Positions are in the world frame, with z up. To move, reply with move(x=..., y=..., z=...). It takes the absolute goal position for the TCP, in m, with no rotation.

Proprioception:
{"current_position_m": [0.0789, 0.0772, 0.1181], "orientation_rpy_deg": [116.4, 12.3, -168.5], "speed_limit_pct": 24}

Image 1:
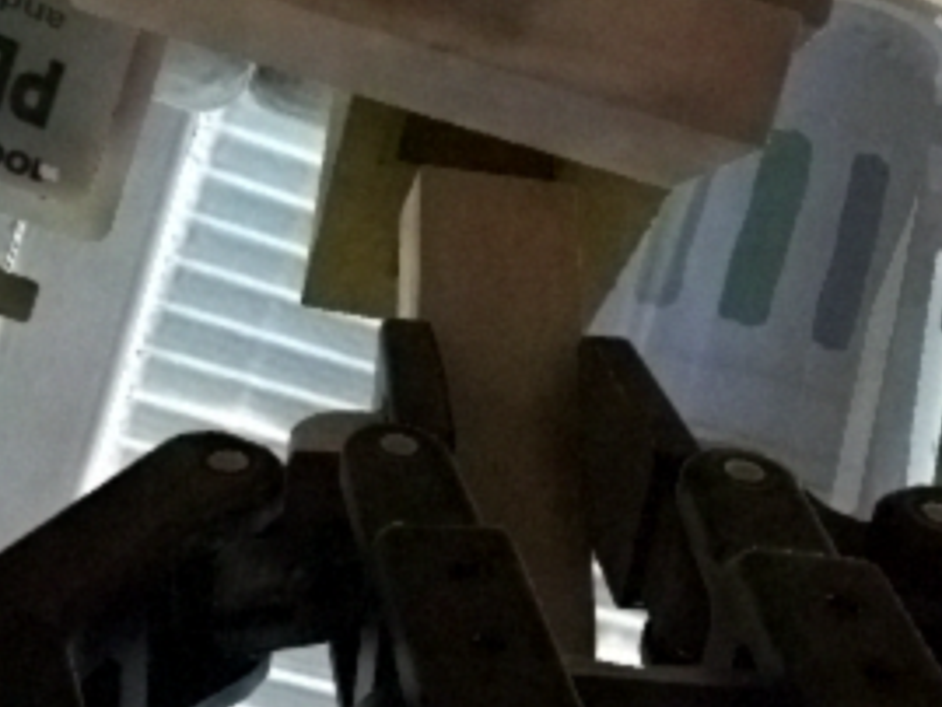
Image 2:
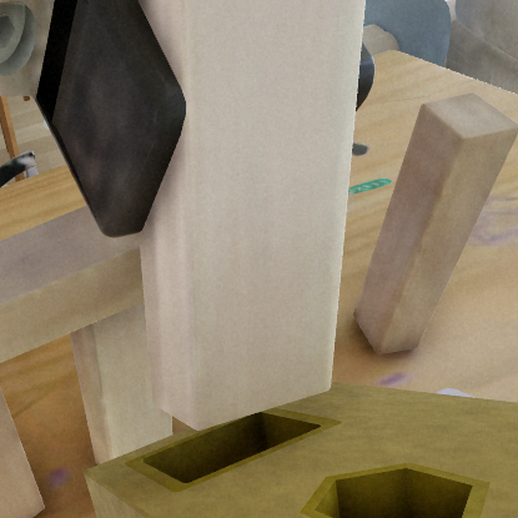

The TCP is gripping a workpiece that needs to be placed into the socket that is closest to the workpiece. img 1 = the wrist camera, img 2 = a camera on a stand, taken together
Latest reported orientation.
[116.4, 12.3, -168.5]
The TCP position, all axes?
[0.0789, 0.0772, 0.1181]
